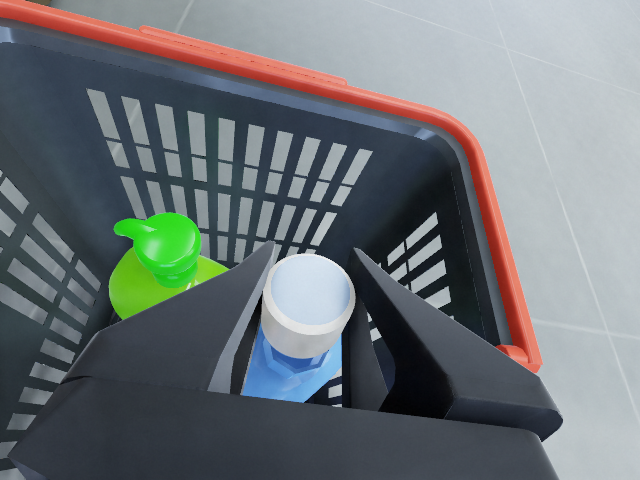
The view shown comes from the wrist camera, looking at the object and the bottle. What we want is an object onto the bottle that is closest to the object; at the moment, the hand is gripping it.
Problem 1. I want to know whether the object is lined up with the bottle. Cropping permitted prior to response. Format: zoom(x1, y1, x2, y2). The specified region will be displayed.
zoom(210, 220, 400, 410)
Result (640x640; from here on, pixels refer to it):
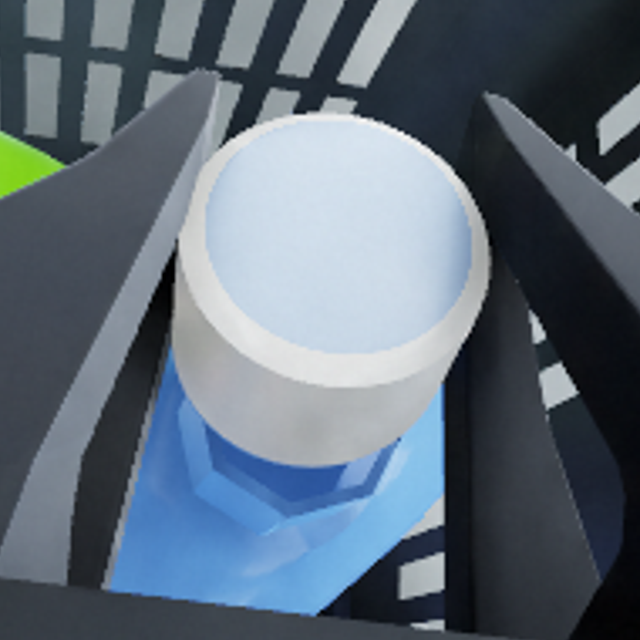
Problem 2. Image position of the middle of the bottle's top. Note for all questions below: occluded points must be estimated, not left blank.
[305, 400]
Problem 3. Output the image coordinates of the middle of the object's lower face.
[309, 333]
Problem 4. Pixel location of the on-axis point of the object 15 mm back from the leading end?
[330, 263]
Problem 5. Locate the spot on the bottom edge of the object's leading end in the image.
[309, 470]
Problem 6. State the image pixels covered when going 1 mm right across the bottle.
8.9
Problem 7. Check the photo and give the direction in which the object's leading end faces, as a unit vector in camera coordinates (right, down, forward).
[-0.18, 0.64, 0.75]
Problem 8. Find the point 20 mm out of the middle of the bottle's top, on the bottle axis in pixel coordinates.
[348, 357]
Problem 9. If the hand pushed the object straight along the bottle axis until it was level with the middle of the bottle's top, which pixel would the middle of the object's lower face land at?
[299, 345]
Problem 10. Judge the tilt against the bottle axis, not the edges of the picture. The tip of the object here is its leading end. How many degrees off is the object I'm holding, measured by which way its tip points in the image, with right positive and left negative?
4°
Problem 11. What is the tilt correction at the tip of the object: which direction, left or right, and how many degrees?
Left, 4°
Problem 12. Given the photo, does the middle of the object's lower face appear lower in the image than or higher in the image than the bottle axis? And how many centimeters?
Higher, 0.6 cm
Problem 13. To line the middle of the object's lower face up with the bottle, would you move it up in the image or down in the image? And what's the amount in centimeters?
Down, 0.6 cm
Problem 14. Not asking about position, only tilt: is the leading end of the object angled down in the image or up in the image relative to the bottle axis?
Down
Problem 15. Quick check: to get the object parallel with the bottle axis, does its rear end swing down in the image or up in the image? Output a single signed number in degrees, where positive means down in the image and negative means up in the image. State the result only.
12
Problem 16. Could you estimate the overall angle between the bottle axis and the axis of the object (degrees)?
13°
